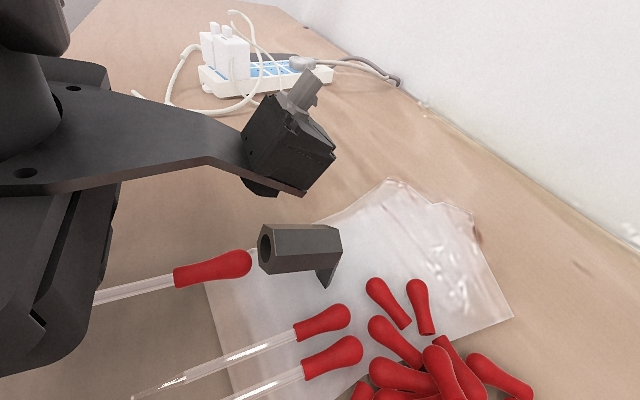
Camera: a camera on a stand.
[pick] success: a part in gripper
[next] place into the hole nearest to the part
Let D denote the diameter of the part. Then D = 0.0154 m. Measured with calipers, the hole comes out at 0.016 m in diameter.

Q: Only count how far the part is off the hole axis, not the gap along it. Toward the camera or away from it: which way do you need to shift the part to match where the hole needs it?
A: Toward
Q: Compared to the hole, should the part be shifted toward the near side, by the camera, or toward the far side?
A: Toward the near side, 3.3 mm.
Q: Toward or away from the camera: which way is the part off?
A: Away from the camera
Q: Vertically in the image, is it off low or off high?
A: Low
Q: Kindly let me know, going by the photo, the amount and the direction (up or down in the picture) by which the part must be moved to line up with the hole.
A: Up, 5.8 mm
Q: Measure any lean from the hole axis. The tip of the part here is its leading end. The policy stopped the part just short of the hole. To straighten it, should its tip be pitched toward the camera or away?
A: Its tip should be pitched away from the camera.
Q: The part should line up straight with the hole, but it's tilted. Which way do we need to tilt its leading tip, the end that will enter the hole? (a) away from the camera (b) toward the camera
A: a
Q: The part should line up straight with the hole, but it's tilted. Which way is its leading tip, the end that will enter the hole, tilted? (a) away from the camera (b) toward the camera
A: b
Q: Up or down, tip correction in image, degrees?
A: Down 10°
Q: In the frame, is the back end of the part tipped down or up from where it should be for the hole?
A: down
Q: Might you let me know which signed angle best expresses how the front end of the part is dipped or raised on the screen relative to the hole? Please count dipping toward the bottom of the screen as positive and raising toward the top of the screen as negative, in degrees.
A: -10°
